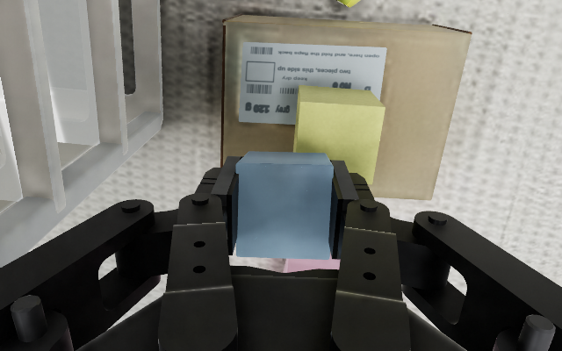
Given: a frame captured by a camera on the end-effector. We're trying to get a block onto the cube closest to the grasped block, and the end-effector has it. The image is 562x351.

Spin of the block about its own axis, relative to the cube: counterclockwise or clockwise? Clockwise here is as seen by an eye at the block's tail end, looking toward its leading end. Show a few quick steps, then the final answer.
Across its leading end, its midline runs from (247, 189) to (324, 191)
Matched to the cube, that would run from (247, 187) to (324, 194)
So it's rolled about 3° counterclockwise
Answer: Counterclockwise
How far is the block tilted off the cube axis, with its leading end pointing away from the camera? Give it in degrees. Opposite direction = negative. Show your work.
Leading end at (286, 190)
30 mm back along its center line: (283, 208)
If it were straight, that would be at (283, 226)
The difference has a component of 16.8 px toward the camera
At about 2.42 px/mm, that's 16.8 / 2.42 = 6.9 mm
Its tail end leans asin(6.9 / 30) = 13° that way, so its leading end points away from the camera
Answer: 13
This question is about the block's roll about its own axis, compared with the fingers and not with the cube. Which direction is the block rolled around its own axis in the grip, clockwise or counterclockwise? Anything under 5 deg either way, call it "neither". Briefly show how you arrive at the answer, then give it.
Across its leading end, its midline runs from (247, 189) to (324, 191)
Square in the fingers, that would run from (247, 189) to (324, 192)
So it's rolled about 1° counterclockwise
Answer: neither
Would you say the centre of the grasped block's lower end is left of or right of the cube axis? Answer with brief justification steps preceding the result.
Leading end at (286, 190), cube at (337, 144)
Gap along the axis ≈ 5.5 mm
Pushed straight on, it lands at (286, 185)
Its miss has a component of 53.5 px left
Scale that way ≈ 2.3 px/mm
Offset = 53.5 / 2.3 = 23.3 mm
Answer: Left
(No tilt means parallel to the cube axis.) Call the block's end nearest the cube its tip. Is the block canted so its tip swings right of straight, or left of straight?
Left
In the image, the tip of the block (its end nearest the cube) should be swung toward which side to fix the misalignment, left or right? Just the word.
right
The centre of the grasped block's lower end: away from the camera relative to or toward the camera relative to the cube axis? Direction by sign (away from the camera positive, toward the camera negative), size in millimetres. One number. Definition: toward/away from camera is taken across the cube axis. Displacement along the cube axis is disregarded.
17.7
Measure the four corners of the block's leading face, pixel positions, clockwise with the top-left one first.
(247, 150), (326, 152), (323, 229), (247, 227)
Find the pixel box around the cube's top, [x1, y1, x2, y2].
[292, 100, 386, 185]
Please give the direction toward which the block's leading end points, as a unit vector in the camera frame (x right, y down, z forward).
[0.04, -0.17, 0.98]
